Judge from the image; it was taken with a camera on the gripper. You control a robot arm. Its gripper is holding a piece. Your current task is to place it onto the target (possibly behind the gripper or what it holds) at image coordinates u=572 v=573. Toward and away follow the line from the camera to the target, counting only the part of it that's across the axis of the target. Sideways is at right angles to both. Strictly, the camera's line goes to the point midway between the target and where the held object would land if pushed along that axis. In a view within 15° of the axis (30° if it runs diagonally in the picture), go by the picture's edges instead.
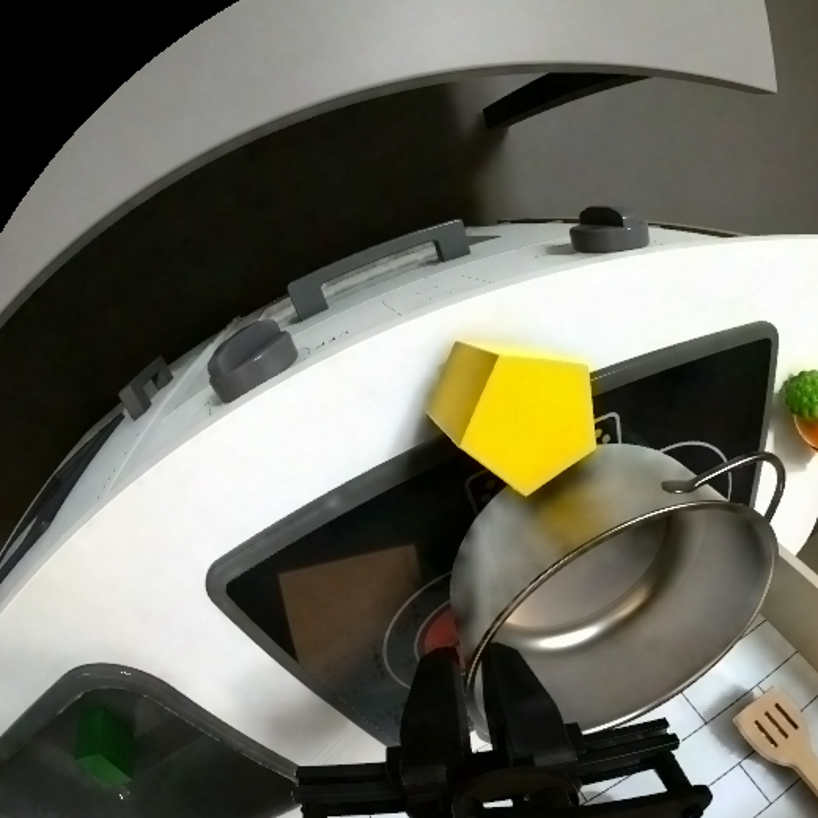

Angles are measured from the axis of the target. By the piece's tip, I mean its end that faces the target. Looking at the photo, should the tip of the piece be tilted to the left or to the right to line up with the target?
To the left.
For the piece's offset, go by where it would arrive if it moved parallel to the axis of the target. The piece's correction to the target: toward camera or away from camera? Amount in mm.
Away from camera, 33 mm.
